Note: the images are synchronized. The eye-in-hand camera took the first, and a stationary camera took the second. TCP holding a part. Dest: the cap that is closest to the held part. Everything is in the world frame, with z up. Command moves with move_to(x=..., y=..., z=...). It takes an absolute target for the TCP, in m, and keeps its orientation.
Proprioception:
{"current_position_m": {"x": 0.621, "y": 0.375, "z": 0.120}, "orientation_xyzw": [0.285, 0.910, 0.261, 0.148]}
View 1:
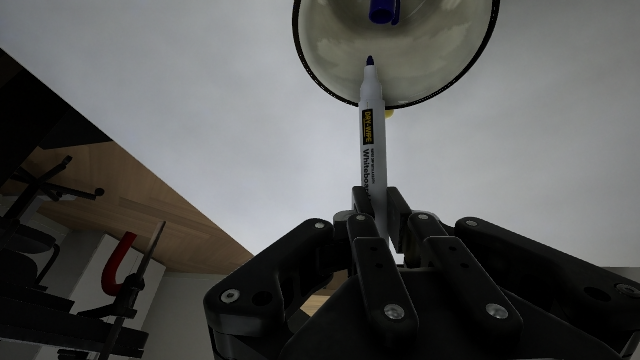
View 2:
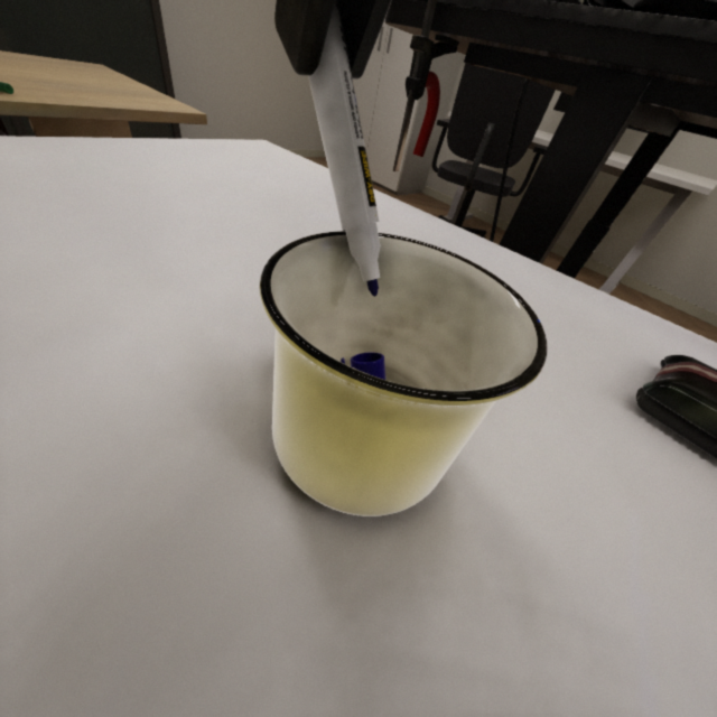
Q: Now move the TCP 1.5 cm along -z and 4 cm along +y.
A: move_to(x=0.621, y=0.415, z=0.105)
